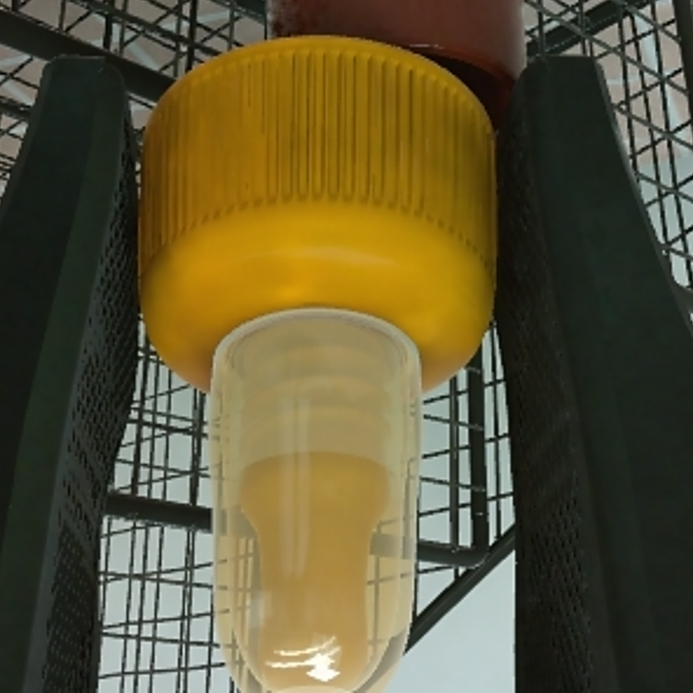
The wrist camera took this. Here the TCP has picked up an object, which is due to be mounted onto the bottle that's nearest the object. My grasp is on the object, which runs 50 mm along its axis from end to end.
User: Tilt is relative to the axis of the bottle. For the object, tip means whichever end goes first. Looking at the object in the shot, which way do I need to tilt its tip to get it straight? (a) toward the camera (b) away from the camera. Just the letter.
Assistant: a
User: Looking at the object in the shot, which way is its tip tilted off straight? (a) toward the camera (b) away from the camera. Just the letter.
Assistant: b
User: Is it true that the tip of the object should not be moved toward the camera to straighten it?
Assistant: No
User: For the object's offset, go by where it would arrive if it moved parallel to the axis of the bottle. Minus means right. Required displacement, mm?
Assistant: -7.3 mm
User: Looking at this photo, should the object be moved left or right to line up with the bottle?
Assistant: It should be moved right.
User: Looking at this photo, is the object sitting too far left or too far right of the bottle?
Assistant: It's sitting too far left.
